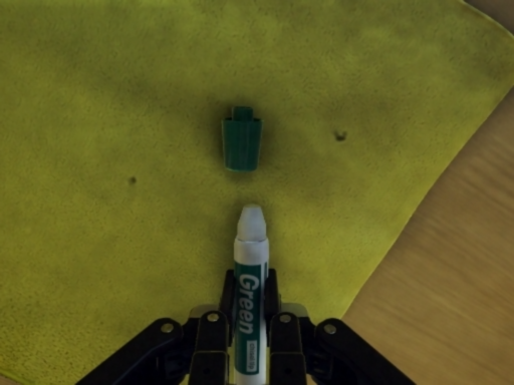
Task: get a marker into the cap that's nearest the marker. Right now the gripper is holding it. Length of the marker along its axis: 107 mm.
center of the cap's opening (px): (241, 167)
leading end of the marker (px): (252, 205)
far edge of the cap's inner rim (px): (241, 163)
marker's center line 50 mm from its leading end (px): (250, 297)
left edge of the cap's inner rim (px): (225, 166)
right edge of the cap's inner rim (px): (256, 168)
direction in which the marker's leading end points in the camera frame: [0.02, -0.98, -0.21]
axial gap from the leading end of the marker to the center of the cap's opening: 19.6 mm
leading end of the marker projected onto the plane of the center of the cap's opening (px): (253, 167)
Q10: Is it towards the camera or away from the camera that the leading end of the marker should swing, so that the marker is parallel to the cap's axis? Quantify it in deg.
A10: towards, 6°
